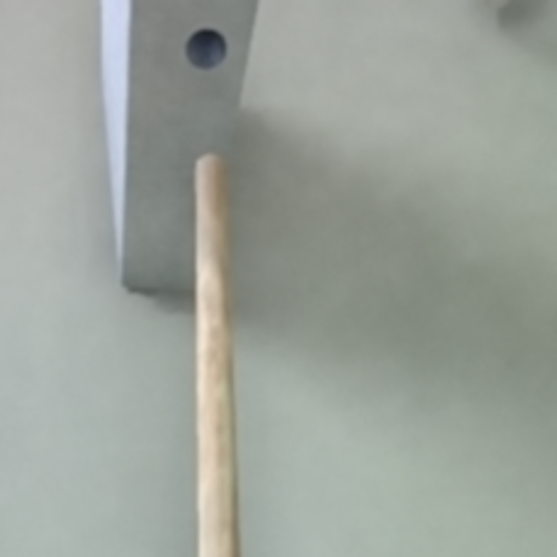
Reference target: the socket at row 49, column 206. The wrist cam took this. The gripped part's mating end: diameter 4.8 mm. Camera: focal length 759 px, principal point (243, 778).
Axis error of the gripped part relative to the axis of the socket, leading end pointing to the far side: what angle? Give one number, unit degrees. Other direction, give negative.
-0.8
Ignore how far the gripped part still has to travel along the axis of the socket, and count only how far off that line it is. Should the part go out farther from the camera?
No
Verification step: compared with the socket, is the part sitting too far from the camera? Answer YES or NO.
YES
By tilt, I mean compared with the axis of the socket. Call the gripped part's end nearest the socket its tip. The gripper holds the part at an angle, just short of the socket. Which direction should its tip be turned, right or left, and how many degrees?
Left, 3.7 degrees
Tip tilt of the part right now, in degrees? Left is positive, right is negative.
-3.7°
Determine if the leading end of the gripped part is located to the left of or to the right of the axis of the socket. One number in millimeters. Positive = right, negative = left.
-0.8
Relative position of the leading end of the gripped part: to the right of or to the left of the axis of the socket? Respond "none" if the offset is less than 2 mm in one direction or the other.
none
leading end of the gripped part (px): (211, 165)
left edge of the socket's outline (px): (185, 52)
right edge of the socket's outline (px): (227, 46)
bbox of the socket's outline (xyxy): [185, 28, 227, 69]
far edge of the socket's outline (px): (208, 69)
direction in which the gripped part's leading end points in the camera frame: [-0.03, -1.00, 0.00]
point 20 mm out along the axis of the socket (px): (219, 196)
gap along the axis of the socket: 8.2 mm
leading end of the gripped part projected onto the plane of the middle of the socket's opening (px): (206, 109)
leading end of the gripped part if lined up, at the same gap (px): (211, 109)
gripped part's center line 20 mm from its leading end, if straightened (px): (223, 300)
